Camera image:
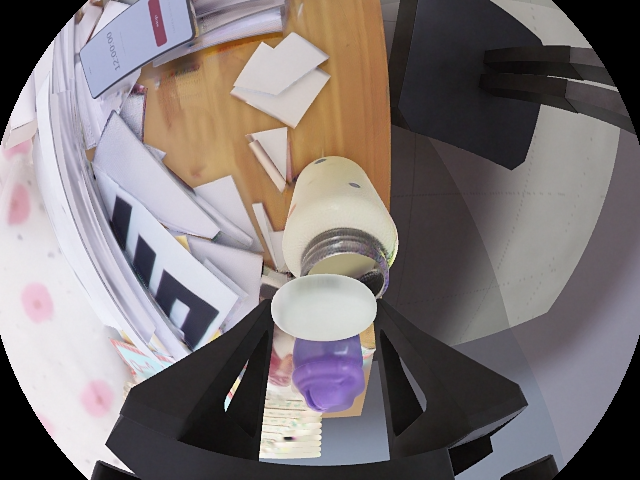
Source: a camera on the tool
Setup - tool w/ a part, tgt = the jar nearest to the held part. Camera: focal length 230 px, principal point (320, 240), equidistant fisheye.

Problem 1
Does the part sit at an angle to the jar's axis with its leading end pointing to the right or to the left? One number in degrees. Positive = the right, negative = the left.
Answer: 1
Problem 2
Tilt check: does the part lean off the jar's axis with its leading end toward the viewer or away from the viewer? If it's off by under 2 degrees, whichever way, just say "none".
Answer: toward
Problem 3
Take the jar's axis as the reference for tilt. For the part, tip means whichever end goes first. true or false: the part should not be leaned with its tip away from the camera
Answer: false
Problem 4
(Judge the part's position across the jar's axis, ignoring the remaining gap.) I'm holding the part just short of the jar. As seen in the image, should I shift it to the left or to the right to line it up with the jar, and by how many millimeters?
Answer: To the right, 11.8 mm
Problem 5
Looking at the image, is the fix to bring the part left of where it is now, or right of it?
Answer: The fix is to bring it right.
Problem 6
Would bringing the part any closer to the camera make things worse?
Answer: Yes
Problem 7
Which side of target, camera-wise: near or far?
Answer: Near.
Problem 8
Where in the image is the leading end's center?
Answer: (323, 299)
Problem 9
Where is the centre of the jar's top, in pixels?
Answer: (345, 285)
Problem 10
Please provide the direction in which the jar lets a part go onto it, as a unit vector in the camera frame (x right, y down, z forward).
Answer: [-0.01, -0.56, 0.83]
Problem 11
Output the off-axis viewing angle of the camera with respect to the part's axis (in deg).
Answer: 59
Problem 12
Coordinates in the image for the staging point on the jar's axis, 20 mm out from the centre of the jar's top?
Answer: (349, 315)
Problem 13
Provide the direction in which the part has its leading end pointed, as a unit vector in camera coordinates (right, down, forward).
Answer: [0.00, -0.70, 0.72]
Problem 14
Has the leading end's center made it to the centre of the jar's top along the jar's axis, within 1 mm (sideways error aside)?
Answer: no
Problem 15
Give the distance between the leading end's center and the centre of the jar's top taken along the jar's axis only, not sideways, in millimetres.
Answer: 9.6
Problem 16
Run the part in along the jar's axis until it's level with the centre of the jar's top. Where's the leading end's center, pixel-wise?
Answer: (323, 285)
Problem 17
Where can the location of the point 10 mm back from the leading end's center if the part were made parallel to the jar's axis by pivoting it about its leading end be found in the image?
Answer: (324, 314)
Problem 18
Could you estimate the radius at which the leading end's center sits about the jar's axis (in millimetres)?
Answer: 11.9
